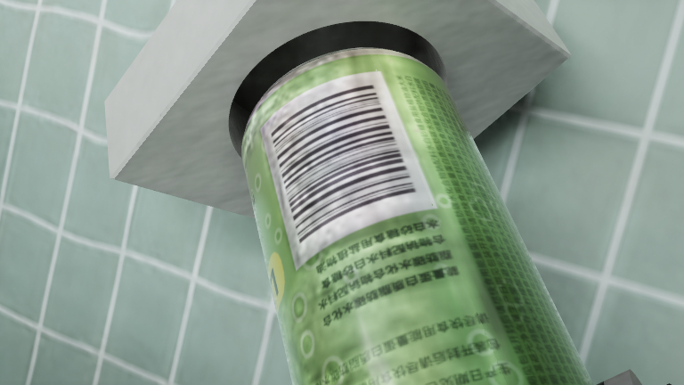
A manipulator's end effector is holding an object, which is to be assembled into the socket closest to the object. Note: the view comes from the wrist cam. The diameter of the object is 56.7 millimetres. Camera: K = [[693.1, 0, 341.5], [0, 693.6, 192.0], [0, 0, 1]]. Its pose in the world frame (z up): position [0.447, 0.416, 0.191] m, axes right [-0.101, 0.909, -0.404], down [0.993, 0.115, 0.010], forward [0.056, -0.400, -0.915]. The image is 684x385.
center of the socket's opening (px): (340, 112)
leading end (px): (343, 121)
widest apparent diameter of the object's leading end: 199 px
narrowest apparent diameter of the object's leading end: 131 px
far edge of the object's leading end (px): (362, 176)
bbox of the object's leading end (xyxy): [245, 43, 437, 184]
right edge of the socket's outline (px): (446, 74)
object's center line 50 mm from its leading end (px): (399, 281)
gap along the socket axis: 0.08 cm
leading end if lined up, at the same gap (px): (341, 114)
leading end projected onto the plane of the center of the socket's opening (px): (342, 119)

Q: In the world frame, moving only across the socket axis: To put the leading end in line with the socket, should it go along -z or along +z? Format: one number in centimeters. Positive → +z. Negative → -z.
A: 0.23

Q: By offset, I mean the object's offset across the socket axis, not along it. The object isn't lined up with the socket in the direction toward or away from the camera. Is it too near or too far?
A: Too far

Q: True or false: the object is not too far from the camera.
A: False

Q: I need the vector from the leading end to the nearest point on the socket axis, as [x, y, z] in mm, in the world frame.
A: [-1.6, 0.2, 2.3]

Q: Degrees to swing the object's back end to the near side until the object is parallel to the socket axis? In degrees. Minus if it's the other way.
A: 1

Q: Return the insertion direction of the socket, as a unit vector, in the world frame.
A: [-0.71, -0.55, -0.44]
